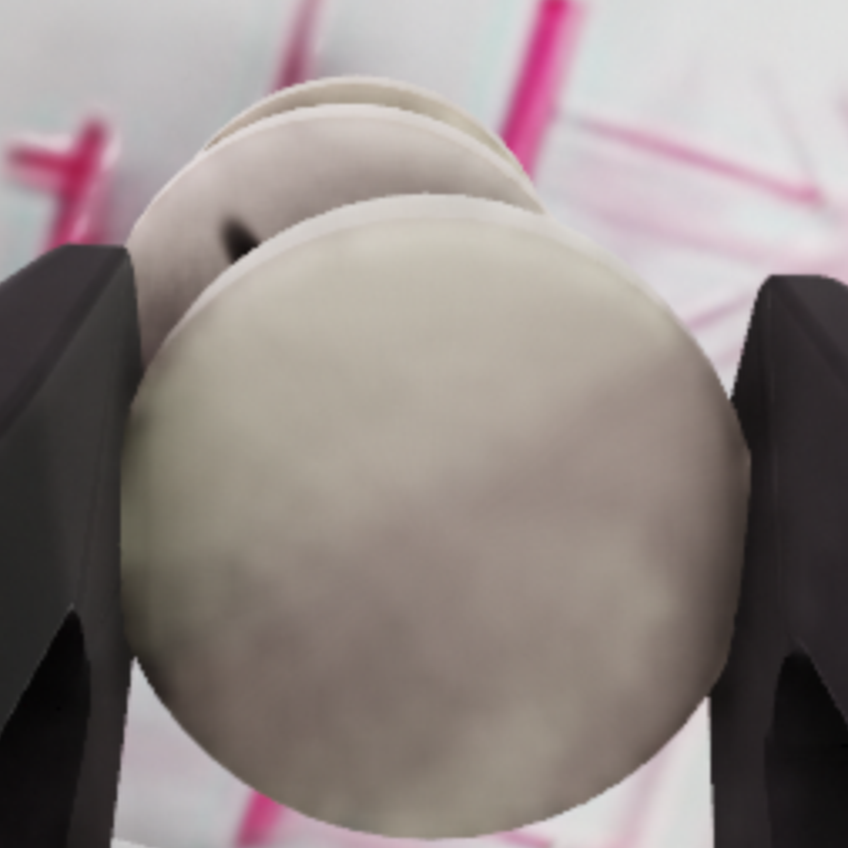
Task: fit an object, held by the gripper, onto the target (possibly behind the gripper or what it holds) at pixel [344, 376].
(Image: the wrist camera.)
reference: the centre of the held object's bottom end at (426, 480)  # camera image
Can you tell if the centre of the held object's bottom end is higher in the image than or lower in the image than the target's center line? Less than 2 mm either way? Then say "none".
Lower
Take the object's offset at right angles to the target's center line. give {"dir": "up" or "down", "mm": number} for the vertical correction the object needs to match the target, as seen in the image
{"dir": "up", "mm": 3}
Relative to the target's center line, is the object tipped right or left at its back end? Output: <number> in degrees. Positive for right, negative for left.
-0.4
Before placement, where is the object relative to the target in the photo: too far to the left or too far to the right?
It's too far to the right.
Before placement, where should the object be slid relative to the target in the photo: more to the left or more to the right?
It should be slid more to the left.
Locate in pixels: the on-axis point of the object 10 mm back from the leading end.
(428, 547)
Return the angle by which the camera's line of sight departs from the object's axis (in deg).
15.5
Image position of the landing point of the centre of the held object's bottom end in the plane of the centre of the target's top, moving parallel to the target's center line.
(423, 424)
